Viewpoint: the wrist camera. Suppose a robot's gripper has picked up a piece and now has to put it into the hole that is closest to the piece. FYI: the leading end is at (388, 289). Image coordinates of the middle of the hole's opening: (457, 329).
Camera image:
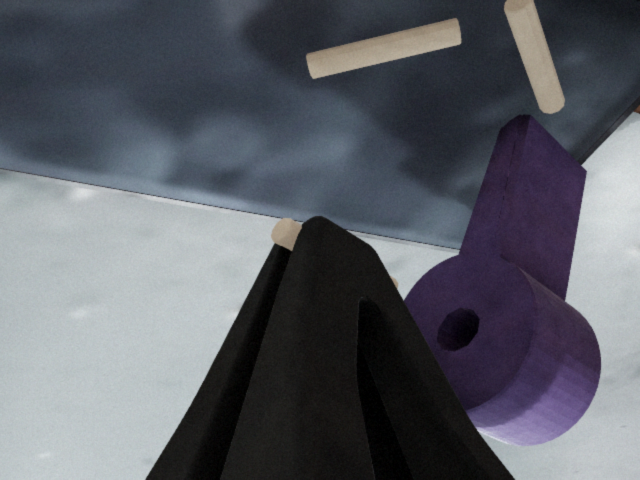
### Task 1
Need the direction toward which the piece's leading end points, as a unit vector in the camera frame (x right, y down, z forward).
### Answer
[0.68, 0.39, 0.62]
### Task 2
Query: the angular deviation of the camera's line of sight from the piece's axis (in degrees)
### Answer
45°
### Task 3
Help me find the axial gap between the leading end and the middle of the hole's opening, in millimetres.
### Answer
16.8 mm
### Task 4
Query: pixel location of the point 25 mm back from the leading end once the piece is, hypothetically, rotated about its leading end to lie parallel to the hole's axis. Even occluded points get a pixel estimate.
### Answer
(288, 231)
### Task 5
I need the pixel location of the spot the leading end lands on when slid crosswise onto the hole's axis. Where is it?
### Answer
(402, 297)
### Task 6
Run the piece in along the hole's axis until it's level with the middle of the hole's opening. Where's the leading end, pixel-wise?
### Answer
(443, 320)
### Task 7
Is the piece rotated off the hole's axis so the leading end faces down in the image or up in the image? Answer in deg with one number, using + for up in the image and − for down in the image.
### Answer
1
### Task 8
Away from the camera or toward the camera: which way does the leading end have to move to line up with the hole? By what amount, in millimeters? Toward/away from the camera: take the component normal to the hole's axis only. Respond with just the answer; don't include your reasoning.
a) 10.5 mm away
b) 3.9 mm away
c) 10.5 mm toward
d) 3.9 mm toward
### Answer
d
